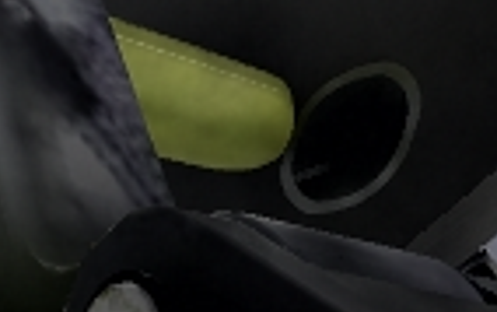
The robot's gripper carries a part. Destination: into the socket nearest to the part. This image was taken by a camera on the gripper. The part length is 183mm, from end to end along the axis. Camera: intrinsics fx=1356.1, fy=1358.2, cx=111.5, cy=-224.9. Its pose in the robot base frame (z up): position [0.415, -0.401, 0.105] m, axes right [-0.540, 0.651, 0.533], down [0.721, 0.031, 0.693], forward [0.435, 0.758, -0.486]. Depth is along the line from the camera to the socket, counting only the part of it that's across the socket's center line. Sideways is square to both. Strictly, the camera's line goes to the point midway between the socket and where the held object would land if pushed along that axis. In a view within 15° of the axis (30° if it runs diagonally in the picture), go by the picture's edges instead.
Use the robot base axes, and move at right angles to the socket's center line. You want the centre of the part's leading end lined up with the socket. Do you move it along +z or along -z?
+z
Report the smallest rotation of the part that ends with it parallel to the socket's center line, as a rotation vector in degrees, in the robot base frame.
[-22, 0, 4]
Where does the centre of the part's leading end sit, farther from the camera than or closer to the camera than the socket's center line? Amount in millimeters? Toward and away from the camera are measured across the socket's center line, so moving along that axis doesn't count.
farther, 7.5 mm
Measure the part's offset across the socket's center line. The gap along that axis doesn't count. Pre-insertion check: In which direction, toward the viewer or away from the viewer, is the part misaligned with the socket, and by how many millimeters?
Away from the viewer, 7.5 mm
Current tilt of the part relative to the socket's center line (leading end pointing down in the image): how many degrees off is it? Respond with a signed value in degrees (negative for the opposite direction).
22
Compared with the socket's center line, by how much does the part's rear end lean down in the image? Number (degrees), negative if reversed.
-22
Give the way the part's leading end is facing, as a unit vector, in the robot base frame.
[0.07, 0.92, 0.38]
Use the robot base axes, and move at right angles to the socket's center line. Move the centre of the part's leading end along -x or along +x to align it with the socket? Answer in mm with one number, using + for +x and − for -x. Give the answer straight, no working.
-5.7
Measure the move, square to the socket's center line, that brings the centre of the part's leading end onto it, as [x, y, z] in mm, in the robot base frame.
[-5.7, 0.0, 5.7]
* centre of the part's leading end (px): (268, 129)
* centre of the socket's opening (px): (348, 138)
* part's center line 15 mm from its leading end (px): (158, 98)
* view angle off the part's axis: 46°
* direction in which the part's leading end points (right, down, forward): [0.76, 0.34, 0.55]
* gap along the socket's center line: 2.0 mm
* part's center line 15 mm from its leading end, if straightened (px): (177, 156)
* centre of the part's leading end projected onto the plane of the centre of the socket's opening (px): (279, 126)
